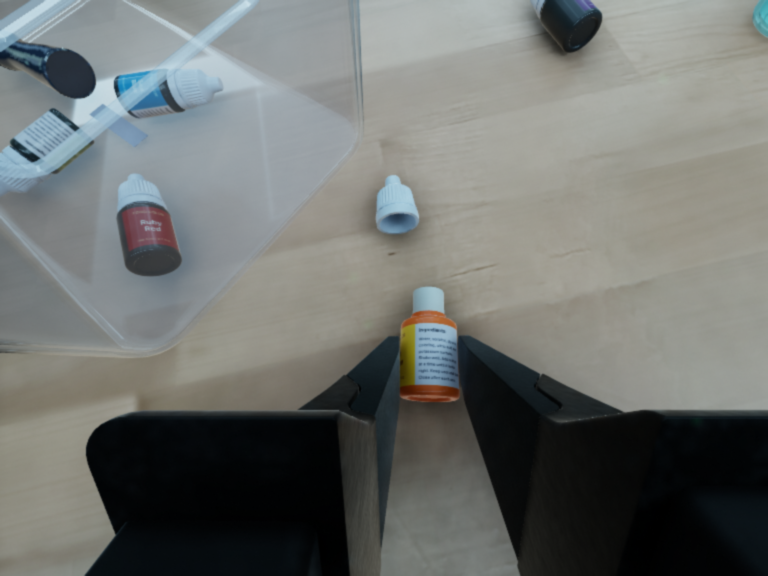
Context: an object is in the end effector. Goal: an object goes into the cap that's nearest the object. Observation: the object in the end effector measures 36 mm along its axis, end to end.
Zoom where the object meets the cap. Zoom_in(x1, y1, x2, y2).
zoom_in(310, 150, 590, 430)
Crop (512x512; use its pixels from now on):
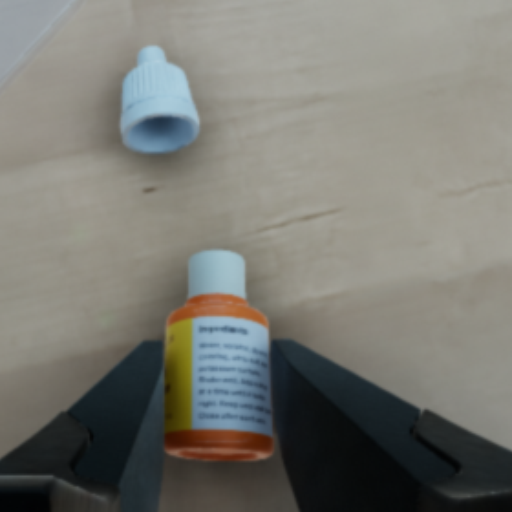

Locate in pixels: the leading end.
(216, 261)

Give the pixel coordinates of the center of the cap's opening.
(160, 134)

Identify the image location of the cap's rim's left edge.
(127, 139)

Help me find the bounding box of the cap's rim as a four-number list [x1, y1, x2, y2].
[127, 116, 193, 151]

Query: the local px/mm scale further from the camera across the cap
2.4

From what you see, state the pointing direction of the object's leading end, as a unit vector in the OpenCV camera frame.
[0.05, -0.90, 0.43]

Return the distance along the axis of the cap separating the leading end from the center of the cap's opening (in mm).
31.1 mm

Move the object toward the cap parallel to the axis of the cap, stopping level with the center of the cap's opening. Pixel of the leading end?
(196, 124)

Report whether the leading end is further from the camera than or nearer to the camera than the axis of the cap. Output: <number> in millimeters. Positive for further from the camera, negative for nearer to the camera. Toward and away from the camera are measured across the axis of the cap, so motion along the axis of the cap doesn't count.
-1.9

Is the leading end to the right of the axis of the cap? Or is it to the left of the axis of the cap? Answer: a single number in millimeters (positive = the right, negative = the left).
7.8

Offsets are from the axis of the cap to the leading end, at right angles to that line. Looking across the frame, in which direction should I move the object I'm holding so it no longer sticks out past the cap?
To the left.

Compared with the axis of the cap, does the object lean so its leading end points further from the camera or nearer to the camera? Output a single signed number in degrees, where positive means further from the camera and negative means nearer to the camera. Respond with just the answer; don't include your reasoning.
6

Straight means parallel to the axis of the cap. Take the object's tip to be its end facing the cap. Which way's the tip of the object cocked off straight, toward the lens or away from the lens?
Away

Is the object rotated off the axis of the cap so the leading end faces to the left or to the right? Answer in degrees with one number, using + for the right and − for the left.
7

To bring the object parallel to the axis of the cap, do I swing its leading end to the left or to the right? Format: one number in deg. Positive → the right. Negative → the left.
-7

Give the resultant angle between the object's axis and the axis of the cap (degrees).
9 deg
